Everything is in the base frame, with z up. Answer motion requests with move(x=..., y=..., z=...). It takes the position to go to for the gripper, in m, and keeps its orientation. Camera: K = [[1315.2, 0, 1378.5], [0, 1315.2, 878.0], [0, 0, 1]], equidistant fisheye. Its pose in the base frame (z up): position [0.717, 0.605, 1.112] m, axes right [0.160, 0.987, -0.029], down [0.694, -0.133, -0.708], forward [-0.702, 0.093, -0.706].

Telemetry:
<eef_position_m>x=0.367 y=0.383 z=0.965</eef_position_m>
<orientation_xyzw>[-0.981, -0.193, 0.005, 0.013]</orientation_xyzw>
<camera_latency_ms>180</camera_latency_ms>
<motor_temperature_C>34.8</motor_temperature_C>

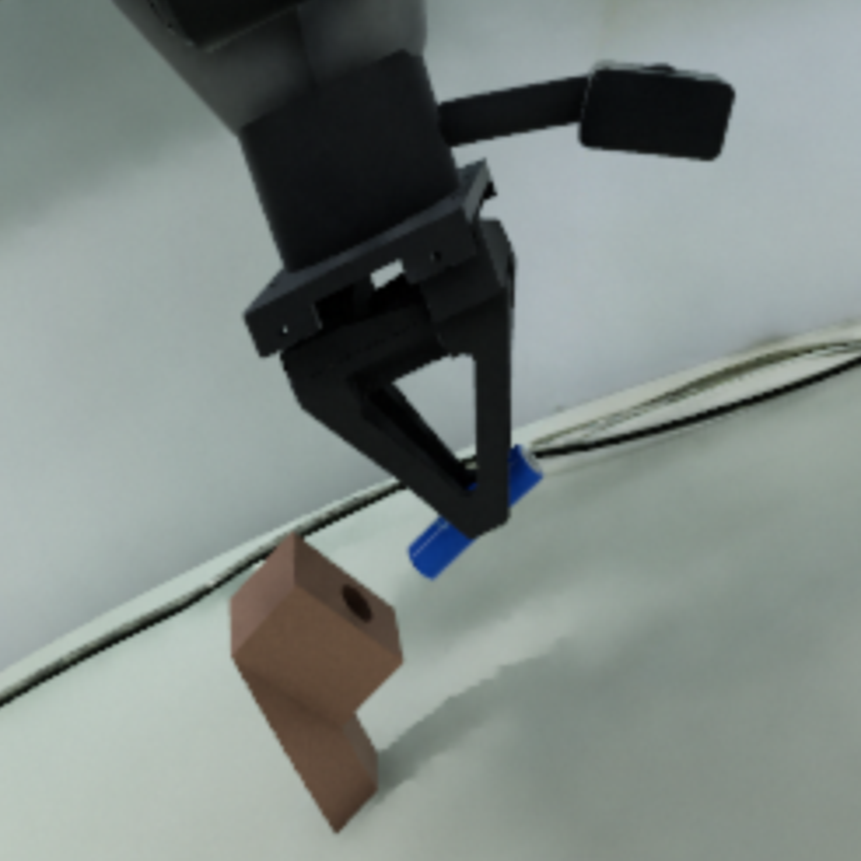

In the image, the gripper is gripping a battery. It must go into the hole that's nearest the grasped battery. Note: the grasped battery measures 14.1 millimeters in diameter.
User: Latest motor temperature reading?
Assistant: 34.8 C
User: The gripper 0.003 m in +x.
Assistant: move(x=0.370, y=0.383, z=0.965)
